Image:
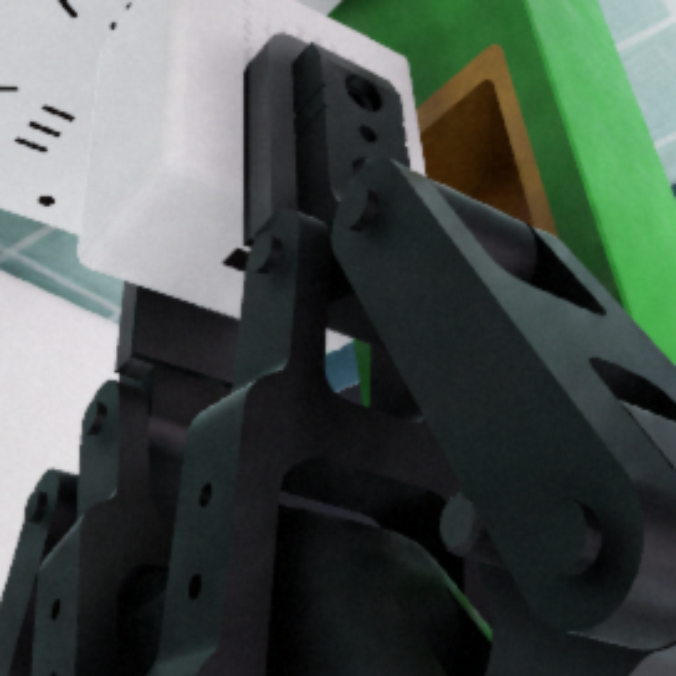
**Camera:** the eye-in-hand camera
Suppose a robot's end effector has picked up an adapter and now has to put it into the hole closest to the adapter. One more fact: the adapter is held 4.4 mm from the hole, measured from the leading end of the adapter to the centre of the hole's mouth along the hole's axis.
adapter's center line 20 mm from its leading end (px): (279, 159)
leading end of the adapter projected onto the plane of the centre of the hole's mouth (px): (395, 209)

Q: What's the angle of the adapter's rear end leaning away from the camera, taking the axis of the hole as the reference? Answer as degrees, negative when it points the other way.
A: 5

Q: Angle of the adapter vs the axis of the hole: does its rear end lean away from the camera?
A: yes
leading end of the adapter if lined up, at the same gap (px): (436, 227)
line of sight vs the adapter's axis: 59°
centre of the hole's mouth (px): (456, 236)
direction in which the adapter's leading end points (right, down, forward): [0.81, 0.34, 0.47]
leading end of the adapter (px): (376, 201)

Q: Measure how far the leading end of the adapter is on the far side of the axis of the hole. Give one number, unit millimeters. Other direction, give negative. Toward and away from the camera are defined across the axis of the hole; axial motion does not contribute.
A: 18

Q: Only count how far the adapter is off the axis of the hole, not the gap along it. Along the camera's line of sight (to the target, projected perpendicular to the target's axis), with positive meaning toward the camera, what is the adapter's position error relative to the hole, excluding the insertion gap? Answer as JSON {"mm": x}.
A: {"mm": -18}
